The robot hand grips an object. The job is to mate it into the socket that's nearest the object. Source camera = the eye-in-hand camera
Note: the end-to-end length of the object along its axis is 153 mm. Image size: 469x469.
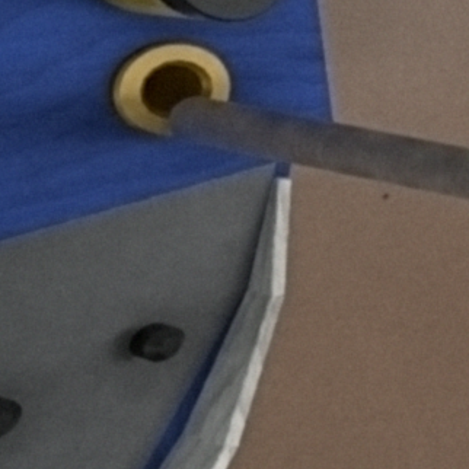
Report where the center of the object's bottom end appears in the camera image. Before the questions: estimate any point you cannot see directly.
(186, 117)
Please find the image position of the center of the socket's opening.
(177, 89)
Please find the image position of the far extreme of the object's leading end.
(208, 120)
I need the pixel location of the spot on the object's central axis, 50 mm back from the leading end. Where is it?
(424, 164)
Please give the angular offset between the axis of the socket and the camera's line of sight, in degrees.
30 degrees
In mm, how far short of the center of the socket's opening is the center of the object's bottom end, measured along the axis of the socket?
2.3 mm
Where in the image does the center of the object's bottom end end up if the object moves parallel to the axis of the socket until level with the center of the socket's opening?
(177, 115)
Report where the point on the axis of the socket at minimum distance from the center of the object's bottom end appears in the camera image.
(186, 91)
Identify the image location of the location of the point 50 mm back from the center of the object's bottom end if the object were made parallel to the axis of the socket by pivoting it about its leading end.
(404, 153)
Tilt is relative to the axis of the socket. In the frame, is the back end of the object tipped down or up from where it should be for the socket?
down
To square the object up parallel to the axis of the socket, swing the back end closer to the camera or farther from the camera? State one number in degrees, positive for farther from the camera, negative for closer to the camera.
-5
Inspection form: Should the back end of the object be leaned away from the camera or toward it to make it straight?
The back end should be leaned 5° toward the camera.
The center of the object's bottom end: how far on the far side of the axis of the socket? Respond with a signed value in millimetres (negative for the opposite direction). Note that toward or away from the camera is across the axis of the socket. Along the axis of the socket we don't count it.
1.3
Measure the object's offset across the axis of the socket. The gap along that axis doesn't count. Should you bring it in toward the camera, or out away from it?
In toward the camera
